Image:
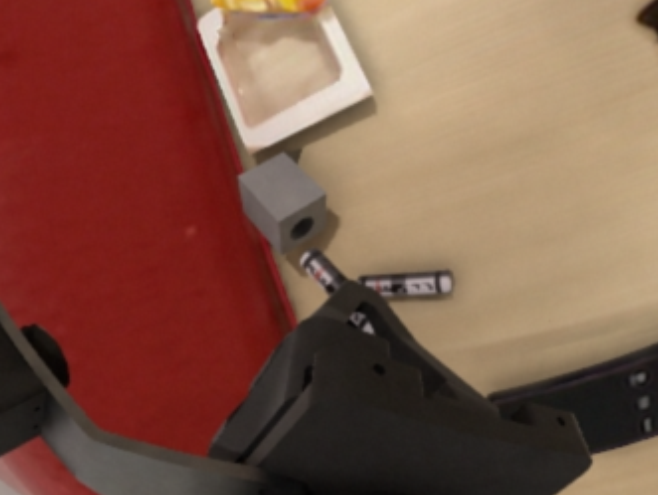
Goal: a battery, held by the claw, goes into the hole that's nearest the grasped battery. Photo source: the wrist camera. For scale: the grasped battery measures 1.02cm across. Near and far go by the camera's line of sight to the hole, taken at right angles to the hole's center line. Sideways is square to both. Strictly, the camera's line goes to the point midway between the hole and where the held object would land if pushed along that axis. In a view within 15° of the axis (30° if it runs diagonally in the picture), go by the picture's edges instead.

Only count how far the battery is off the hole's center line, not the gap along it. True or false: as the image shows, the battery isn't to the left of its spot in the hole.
False
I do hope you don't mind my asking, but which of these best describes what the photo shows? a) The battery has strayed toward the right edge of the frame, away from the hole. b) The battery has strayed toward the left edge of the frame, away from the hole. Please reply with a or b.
b
